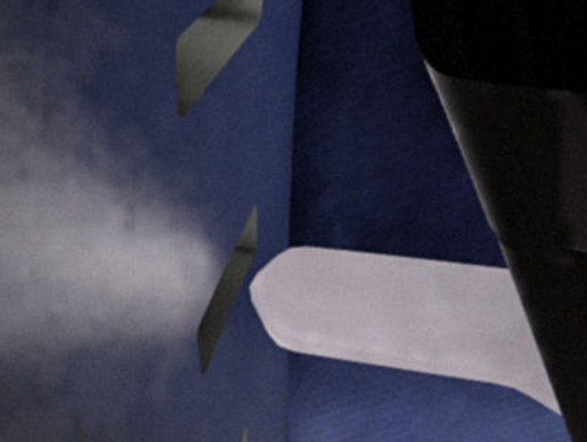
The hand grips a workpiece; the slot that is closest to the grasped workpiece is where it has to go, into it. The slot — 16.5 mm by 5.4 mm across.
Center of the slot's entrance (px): [229, 285]
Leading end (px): [253, 293]
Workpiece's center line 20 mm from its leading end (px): [490, 324]
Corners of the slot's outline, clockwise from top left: [256, 202], [256, 249], [202, 380], [196, 332]
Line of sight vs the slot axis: 76 degrees
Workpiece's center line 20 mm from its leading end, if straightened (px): [489, 333]
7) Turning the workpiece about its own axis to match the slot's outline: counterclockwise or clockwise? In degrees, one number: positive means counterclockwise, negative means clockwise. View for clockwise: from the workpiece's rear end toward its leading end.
-27
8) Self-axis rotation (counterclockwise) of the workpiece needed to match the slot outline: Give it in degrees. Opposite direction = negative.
-27
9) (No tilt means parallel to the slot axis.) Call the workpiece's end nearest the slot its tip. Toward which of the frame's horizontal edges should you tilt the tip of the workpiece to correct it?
Toward the top edge
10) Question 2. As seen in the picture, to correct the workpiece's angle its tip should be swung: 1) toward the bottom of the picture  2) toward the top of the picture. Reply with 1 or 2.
2
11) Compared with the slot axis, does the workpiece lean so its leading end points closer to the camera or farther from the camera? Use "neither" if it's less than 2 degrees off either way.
neither
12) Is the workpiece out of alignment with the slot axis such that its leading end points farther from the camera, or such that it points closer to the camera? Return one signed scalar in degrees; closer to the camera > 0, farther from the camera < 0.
-1
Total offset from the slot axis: 1 mm
